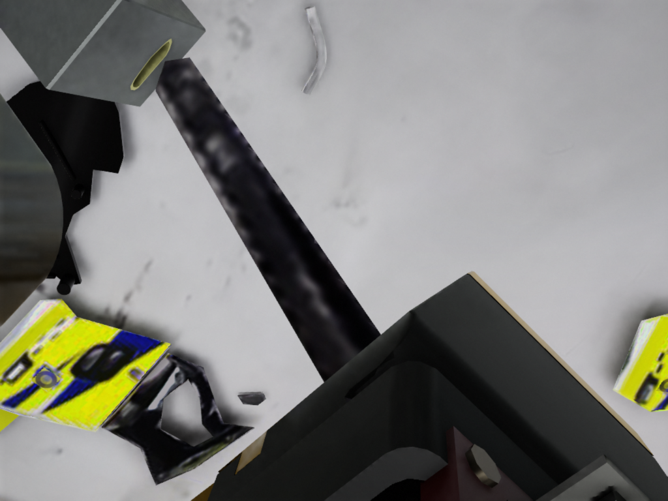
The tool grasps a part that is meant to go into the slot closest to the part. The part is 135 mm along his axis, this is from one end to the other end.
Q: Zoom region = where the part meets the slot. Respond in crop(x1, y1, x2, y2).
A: crop(30, 0, 280, 250)
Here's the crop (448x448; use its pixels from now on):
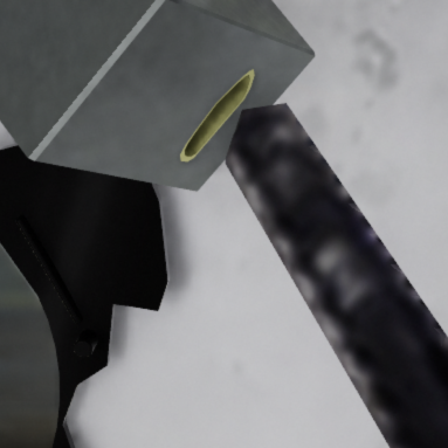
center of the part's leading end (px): (241, 115)
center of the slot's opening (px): (217, 116)
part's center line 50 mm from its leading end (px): (444, 430)
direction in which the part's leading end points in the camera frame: [-0.52, -0.76, 0.38]
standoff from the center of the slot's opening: 3.9 mm
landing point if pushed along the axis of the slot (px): (222, 92)
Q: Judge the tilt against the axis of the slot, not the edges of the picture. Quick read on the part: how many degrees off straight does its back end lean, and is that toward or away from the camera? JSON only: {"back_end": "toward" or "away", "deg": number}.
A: {"back_end": "toward", "deg": 11}
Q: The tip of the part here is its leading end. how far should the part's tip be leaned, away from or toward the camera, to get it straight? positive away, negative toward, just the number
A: -11°
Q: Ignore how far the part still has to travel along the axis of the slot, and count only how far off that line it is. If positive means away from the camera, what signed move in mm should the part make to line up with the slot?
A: +3.6 mm
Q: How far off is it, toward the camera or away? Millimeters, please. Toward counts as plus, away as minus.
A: +3.6 mm
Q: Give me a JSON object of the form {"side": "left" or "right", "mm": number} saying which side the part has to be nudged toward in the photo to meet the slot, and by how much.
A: {"side": "left", "mm": 2.3}
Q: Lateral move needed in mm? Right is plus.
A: -2.3 mm
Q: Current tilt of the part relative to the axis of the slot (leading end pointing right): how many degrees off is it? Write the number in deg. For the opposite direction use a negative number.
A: +5
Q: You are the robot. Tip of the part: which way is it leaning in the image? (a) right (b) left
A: a
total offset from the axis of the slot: 4.2 mm
